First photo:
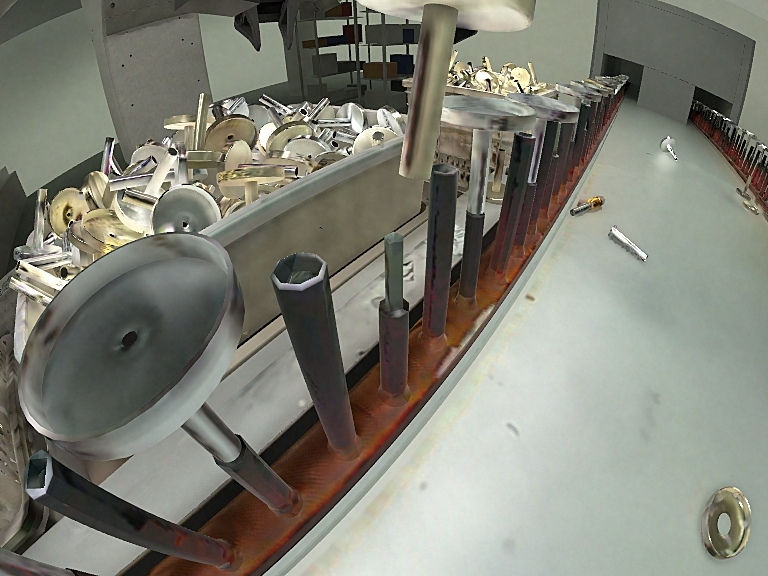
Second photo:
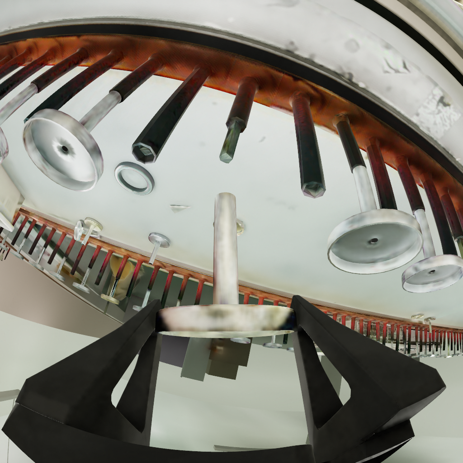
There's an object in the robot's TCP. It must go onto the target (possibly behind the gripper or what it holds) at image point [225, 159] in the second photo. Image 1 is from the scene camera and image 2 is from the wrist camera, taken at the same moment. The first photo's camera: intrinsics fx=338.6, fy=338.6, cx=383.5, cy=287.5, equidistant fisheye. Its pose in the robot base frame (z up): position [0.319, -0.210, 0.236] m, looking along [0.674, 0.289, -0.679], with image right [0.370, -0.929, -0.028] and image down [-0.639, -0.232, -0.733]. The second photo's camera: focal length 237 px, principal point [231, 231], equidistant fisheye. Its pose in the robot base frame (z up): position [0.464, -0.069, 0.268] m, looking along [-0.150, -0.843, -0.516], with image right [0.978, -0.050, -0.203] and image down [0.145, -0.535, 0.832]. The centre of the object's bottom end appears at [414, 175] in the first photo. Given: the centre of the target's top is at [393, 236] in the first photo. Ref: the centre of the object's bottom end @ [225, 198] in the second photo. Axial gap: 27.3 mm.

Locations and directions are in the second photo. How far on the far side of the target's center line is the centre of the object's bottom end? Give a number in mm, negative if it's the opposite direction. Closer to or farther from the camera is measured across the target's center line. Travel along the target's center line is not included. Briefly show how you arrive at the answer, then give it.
The second photo: leading end at [225, 198], target at [225, 159]
The first photo: leading end at [414, 175], target at [393, 236]
Let g be the gap along the axis, d the offset away from the second photo's camera, and s the offset to the right in the second photo
s ≈ 7.2 mm
In the second photo it looks 22.0 mm out along the axis: 0.68 g + 0.74 d - 0.03 s = 22.0
In the first photo it looks 24.1 mm out along the axis: 0.83 g - 0.34 d + 0.45 s = 24.1
Solving: g = 27.2 mm, d = 5.0 mm
=> 5.0

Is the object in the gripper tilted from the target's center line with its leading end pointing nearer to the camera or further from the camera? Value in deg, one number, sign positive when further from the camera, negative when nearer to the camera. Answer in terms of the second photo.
-1

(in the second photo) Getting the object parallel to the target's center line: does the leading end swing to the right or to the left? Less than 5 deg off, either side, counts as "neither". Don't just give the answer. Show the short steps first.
Leading end at [225, 198]
50 mm back along its center line: [225, 282]
If it were straight, that would be at [202, 278]
The difference has a component of 23.5 px to the right
At about 2.05 px/mm, that's 23.5 / 2.05 = 11.5 mm
Its tail end leans asin(11.5 / 50) = 13° that way, so its leading end points to the left
=> Right

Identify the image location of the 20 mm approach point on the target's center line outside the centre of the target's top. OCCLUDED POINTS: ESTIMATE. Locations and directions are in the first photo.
[393, 195]

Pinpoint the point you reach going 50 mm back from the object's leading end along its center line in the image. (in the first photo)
[434, 48]

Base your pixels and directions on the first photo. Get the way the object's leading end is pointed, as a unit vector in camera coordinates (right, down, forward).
[-0.13, 0.83, 0.54]

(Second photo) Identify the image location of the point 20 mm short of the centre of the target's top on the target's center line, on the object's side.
[218, 180]

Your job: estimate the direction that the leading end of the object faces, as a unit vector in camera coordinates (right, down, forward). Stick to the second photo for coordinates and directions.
[-0.02, -0.88, 0.47]

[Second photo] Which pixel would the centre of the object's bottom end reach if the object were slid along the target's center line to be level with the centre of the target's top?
[234, 167]

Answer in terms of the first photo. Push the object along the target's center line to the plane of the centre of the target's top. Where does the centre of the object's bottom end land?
[413, 233]

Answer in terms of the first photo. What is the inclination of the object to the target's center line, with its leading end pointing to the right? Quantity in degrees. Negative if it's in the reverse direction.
-8

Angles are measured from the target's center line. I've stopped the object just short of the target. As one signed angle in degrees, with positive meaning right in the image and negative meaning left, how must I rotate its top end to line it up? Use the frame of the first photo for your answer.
-8°
